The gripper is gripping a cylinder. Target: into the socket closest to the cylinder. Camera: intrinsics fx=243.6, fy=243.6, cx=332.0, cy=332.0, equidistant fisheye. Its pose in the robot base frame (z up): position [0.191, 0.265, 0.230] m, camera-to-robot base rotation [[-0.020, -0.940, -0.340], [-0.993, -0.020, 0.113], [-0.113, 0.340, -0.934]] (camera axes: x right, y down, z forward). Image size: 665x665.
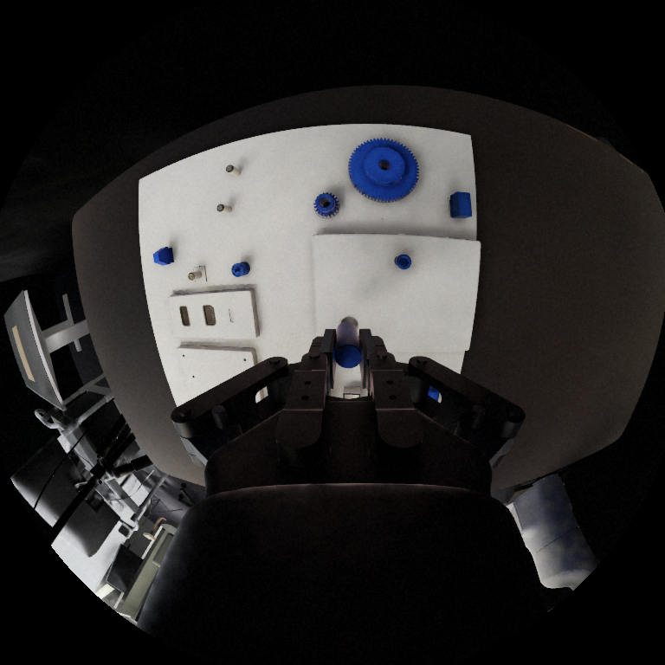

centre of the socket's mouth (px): (349, 325)
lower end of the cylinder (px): (346, 330)
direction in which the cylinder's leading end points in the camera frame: [0.04, -0.31, 0.95]
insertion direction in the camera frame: [0.11, -0.34, 0.93]

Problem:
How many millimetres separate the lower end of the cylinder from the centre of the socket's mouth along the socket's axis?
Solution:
Can't tell exactly at this size: roughly 16 to 39 mm. A closer look would settle it.
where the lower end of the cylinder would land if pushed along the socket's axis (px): (349, 318)
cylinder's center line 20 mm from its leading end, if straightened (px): (345, 340)
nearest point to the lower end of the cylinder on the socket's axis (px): (347, 338)

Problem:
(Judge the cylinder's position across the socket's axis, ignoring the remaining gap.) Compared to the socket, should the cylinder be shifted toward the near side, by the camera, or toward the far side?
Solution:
Toward the far side, 6.2 mm.

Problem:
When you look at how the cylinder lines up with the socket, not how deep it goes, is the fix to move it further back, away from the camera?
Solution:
Yes

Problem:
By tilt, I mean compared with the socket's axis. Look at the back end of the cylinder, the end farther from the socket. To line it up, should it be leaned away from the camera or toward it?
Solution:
Away

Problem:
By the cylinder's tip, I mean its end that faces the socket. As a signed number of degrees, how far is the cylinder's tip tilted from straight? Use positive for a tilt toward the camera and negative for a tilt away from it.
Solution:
-2°

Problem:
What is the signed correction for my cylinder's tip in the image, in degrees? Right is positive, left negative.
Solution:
4°

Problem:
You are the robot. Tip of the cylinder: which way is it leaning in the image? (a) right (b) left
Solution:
b

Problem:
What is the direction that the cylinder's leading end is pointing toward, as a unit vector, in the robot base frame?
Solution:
[-0.03, 0.08, -1.00]

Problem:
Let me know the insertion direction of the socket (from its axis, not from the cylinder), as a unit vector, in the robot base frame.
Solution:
[0.00, 0.00, -1.00]

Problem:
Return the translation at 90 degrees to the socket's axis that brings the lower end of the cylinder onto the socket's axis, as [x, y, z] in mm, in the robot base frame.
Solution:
[-6.3, -0.3, 0.0]
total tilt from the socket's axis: 5°
